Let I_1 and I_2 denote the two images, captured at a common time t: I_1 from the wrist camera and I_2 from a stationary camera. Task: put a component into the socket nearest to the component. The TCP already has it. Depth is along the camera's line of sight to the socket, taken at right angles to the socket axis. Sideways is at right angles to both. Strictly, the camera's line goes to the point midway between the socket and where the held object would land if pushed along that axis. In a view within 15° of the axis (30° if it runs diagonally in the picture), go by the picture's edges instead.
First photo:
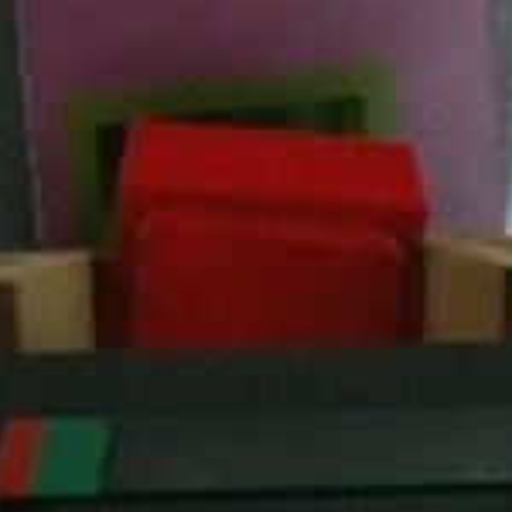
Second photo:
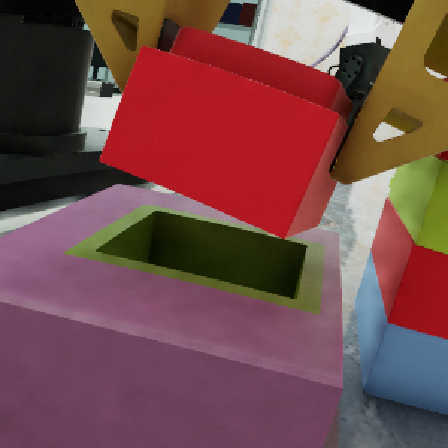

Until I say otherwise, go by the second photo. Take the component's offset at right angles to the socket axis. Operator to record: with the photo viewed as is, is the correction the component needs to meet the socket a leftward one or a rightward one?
Rightward
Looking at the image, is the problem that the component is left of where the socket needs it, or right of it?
It's left of it.
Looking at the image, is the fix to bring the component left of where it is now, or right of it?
The fix is to bring it right.
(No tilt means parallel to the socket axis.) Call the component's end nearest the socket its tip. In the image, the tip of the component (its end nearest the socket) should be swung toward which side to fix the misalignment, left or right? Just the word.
right
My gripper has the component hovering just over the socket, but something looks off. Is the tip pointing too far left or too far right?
Too far left.
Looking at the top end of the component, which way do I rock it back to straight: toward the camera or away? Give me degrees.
Toward the camera, 4°
